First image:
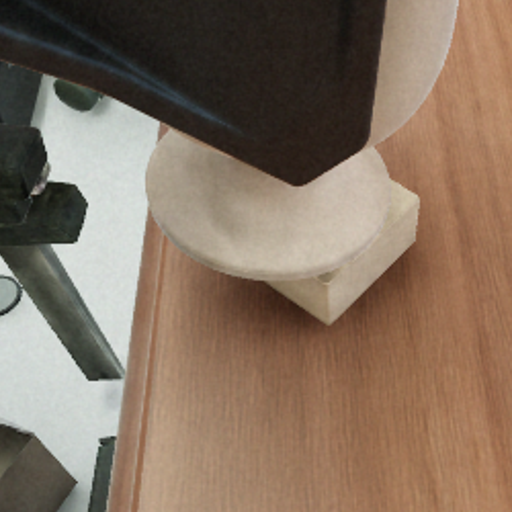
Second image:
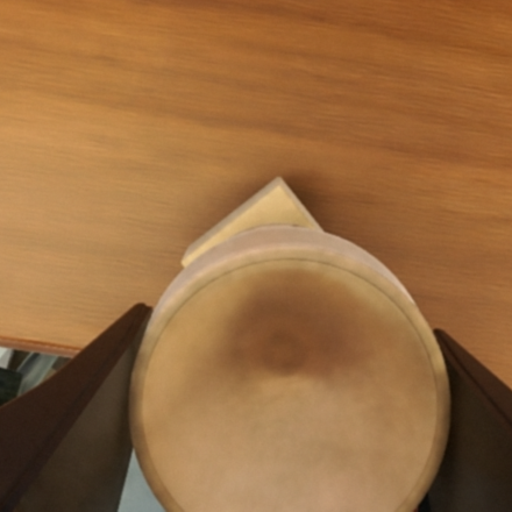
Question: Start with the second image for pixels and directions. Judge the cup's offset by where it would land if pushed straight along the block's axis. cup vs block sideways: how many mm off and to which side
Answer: 2.5 mm, right
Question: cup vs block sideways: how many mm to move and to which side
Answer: 2.5 mm, left
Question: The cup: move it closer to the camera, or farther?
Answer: Closer
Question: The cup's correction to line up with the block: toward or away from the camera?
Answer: Toward
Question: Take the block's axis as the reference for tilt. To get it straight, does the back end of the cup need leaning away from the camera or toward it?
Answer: Away from the camera
